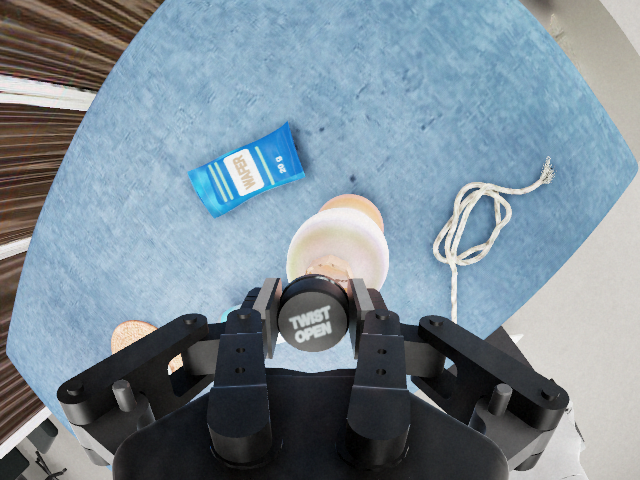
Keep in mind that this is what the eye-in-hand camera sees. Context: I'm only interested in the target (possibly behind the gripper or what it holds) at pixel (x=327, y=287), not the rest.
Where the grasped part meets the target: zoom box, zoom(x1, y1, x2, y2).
zoom(260, 240, 390, 370)
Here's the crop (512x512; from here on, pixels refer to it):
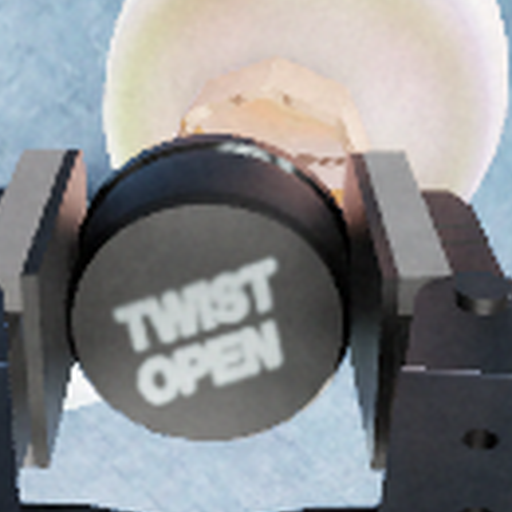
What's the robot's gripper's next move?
Swing the grasped part's back end 7 deg left, pivoting on its leading end. Shift the grasped part 2.8 mm right and 5.1 mm to the near side. Then guide it straight on.
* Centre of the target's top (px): (264, 186)
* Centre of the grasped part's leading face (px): (214, 262)
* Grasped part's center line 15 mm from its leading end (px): (211, 320)
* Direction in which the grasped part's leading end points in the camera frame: [0.00, -0.24, 0.97]
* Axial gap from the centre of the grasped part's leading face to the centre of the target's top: 15.3 mm
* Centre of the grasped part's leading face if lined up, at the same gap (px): (249, 233)
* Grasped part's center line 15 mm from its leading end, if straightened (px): (194, 319)
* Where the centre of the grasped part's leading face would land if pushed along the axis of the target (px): (231, 213)
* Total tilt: 7 deg
